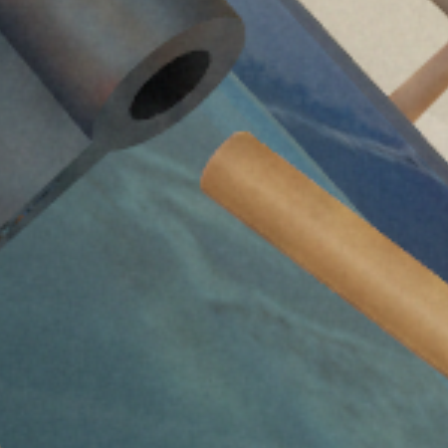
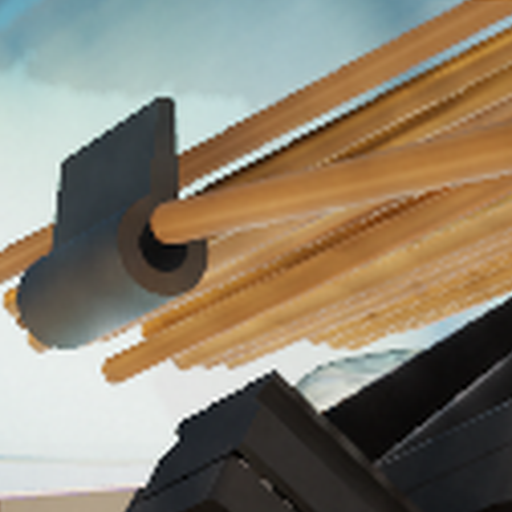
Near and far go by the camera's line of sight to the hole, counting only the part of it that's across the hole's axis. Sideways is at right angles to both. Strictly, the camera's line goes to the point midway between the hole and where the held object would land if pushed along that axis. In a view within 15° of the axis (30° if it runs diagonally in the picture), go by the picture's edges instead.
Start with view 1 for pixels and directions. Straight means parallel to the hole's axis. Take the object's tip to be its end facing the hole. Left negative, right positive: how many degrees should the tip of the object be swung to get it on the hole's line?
12°

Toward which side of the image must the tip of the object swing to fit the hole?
Right

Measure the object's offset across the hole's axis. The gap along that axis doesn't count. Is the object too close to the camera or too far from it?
Too far

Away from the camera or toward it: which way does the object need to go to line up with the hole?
toward
